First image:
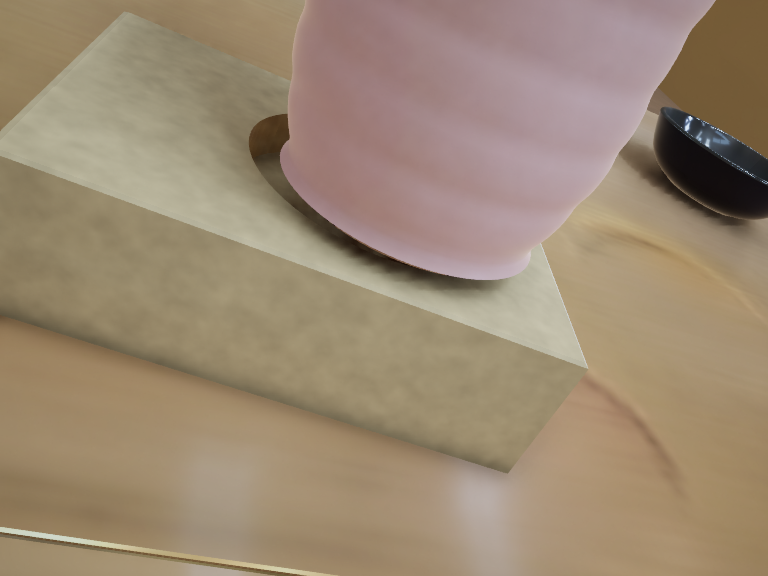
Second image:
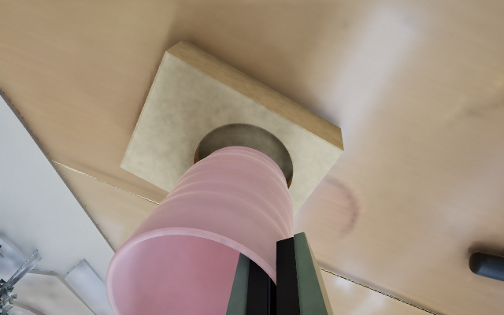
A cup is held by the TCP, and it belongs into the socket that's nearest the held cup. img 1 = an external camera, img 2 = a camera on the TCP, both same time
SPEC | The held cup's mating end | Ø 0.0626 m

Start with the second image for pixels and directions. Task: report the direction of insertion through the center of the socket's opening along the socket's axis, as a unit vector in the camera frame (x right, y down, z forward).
[0.15, -0.47, 0.87]

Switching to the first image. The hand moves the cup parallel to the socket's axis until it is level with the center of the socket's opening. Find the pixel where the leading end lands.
(400, 215)

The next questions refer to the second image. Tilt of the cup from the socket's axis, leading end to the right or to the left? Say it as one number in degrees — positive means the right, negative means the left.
2

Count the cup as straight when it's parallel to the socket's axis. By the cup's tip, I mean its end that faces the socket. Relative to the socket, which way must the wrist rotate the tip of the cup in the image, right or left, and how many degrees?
Left, 2 degrees

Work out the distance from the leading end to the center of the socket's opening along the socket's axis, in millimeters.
2.7

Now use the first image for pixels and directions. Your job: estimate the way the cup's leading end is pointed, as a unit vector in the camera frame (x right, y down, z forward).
[-0.38, 0.79, 0.48]

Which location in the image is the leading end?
(405, 205)

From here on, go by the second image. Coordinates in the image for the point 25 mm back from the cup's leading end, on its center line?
(233, 208)

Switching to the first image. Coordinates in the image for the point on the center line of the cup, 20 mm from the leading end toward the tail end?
(443, 125)

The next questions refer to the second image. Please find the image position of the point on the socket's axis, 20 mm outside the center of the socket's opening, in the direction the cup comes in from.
(236, 186)

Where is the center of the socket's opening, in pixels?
(242, 169)

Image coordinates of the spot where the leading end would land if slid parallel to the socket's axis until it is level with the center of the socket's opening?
(242, 185)

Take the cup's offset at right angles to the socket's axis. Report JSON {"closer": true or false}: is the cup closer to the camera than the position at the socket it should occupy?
{"closer": false}

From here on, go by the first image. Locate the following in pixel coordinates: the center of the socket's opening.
(379, 186)

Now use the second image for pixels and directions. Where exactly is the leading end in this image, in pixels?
(241, 187)

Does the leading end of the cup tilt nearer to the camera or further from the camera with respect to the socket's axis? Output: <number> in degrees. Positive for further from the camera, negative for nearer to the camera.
2

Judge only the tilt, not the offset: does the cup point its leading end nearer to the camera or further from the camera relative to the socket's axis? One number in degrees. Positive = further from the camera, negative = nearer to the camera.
2
